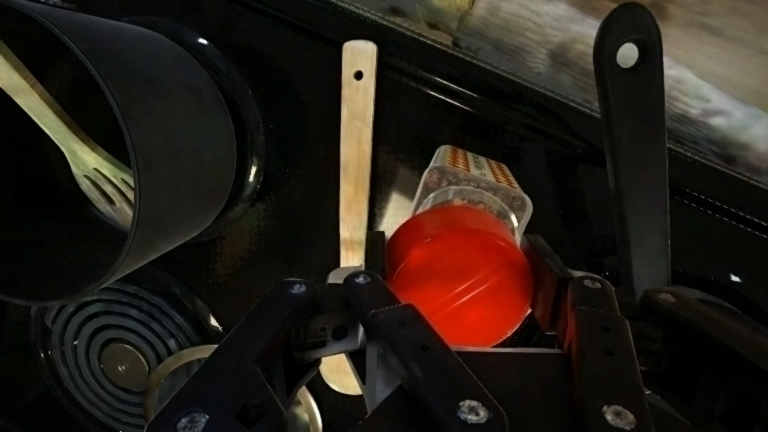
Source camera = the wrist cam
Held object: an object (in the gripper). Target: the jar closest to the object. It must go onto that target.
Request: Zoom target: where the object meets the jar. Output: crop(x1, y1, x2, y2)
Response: crop(300, 110, 580, 390)
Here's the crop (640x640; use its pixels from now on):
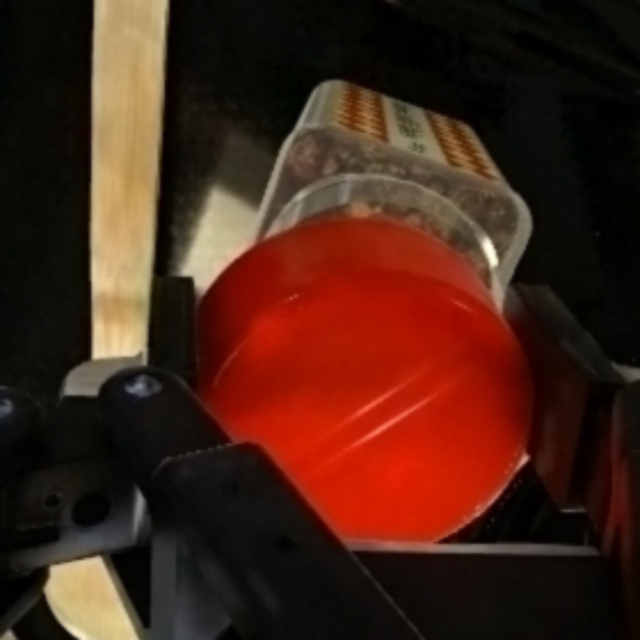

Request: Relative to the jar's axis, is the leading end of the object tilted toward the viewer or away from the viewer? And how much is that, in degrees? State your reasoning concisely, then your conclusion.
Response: If it were straight, the object would be seen about 23° from end-on
It's seen about 32° from end-on
Its tail end leans 32 - 23 = 9° away from the viewer, so its leading end points toward the viewer
Answer: toward, 9°

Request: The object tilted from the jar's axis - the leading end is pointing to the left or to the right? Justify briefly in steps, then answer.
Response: Leading end at x=341, y=362
20 mm back along its center line: x=360, y=425
If it were straight, that would be at x=338, y=410
The difference has a component of 22.4 px to the right
At about 6.3 px/mm, that's 22.4 / 6.3 = 3.6 mm
Its tail end leans asin(3.6 / 20) = 10° that way, so its leading end points to the left
Answer: left

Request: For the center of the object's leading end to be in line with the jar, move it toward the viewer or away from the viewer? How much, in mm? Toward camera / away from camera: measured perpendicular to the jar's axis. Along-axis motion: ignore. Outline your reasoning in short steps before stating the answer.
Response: Leading end at x=341, y=362, jar at x=371, y=329
Gap along the axis ≈ 13.9 mm
Pushed straight on, it lands at x=342, y=334
Its miss has a component of 5.2 px away from the viewer
Scale that way ≈ 4.84 px/mm
Offset = 5.2 / 4.84 = 1.1 mm
Answer: toward, 1.1 mm
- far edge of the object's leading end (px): x=336, y=491
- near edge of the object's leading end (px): x=346, y=215
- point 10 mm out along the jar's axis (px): x=371, y=349
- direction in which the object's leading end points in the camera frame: [-0.02, -0.40, 0.92]
